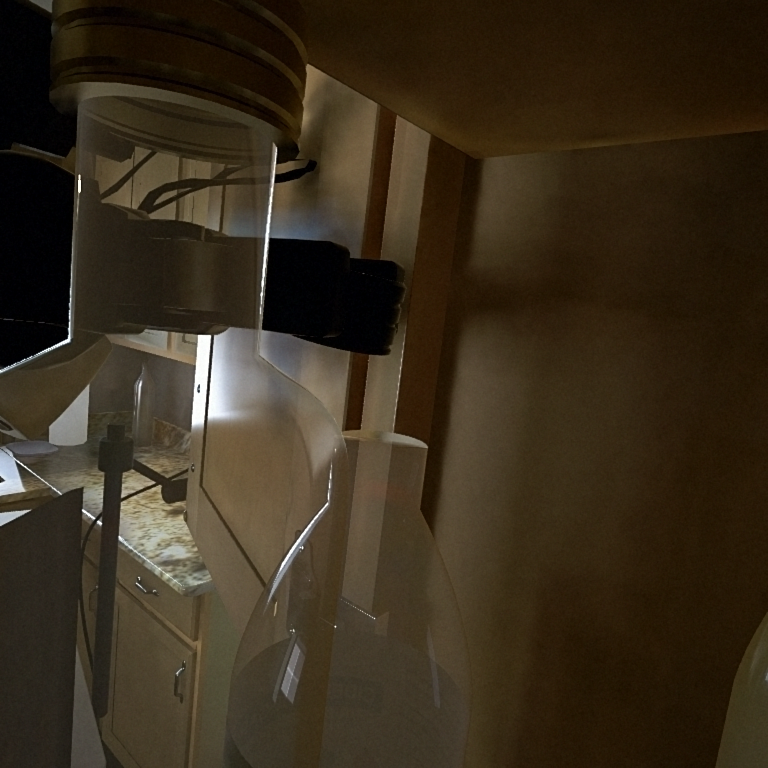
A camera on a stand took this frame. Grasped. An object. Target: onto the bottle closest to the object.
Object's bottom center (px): (336, 341)
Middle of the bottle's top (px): (380, 441)
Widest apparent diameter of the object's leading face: 112 px
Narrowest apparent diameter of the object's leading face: 15 px
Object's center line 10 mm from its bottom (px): (344, 304)
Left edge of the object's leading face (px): (281, 327)
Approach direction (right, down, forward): [-0.11, 0.99, 0.13]
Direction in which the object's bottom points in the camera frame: [-0.24, 0.95, 0.19]
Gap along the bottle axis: 25 mm
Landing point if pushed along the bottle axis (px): (326, 431)
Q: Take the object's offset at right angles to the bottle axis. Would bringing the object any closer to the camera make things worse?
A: No
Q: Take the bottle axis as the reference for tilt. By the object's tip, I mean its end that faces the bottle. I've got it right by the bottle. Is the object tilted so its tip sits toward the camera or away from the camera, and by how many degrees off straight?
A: Tip away from the camera, 4°
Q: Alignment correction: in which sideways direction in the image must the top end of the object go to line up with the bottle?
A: Left
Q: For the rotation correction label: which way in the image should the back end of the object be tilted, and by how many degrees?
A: Left, 7°
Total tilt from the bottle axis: 8 degrees
